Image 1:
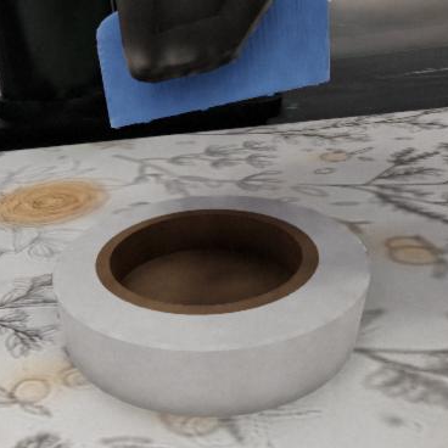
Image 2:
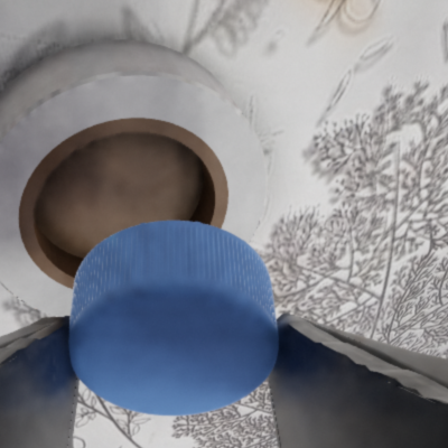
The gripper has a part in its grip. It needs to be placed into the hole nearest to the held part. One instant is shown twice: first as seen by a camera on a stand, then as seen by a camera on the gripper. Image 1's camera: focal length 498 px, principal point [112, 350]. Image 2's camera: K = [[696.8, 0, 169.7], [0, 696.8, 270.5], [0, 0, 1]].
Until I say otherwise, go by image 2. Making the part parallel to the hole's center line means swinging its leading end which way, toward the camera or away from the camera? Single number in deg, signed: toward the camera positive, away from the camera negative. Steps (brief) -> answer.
Leading end at [172, 293]
10 mm back along its center line: [173, 340]
If it were straight, that would be at [188, 335]
The difference has a component of 0.9 px away from the camera
At about 4.37 px/mm, that's 0.9 / 4.37 = 0.2 mm
Its back end leans asin(0.2 / 10) = 1° that way, so its leading end points toward the camera
Answer: -1
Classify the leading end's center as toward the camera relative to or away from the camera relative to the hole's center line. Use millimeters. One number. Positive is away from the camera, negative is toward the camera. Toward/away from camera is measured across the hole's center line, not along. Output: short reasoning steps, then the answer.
Image 2: leading end at [172, 293], hole at [126, 214]
Image 1: leading end at [215, 107], hole at [202, 253]
Let g be the gap along the axis, d the offset away from image 2's camera, and s the offset to the right in image 2
s ≈ 2.8 mm
In image 2 it looks 14.7 mm out along the axis: 0.6 g + 0.8 d - 0.01 s = 14.7
In image 1 it looks 22.0 mm out along the axis: 0.89 g - 0.18 d - 0.43 s = 22.0
Solving: g = 25.9 mm, d = -1.0 mm
Answer: -1.0
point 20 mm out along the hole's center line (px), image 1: [201, 144]
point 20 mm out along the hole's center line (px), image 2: [150, 280]
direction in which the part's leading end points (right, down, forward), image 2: [-0.01, -0.71, 0.71]
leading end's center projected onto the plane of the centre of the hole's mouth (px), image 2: [139, 205]
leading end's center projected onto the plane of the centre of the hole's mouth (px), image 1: [213, 258]
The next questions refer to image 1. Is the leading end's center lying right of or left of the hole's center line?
right
